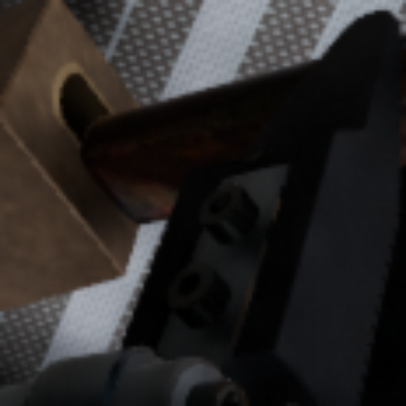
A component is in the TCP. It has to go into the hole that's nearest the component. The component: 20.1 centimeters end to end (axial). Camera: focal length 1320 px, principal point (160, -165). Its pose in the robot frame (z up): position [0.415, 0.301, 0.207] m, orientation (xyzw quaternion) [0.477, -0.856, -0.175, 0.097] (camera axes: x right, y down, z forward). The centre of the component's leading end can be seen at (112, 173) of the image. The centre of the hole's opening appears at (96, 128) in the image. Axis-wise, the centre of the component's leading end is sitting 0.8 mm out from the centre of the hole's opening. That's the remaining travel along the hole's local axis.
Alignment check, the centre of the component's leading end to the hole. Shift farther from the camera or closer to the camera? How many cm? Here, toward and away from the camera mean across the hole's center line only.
0.05 cm farther
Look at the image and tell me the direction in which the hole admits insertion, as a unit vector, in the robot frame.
[0.00, 0.97, -0.24]
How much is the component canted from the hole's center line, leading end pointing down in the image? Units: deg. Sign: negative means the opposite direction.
-3
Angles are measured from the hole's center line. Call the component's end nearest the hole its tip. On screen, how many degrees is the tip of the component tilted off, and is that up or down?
3°, up
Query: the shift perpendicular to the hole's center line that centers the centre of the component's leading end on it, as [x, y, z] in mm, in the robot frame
[5.6, -1.1, -4.4]
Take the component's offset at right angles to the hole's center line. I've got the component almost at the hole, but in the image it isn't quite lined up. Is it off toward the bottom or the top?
bottom
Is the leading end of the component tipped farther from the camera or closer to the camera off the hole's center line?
farther
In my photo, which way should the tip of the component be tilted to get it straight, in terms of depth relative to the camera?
Toward the camera
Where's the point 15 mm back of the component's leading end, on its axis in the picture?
(184, 154)
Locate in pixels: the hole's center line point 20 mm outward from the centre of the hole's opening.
(204, 90)
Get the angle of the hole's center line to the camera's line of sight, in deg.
58
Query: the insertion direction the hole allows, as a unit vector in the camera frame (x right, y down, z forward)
[-0.82, 0.37, 0.42]
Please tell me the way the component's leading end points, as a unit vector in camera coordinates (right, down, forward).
[-0.72, 0.33, 0.61]
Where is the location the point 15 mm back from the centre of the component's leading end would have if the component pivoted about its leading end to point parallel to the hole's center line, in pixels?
(194, 146)
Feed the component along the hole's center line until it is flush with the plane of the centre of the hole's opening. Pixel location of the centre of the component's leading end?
(108, 174)
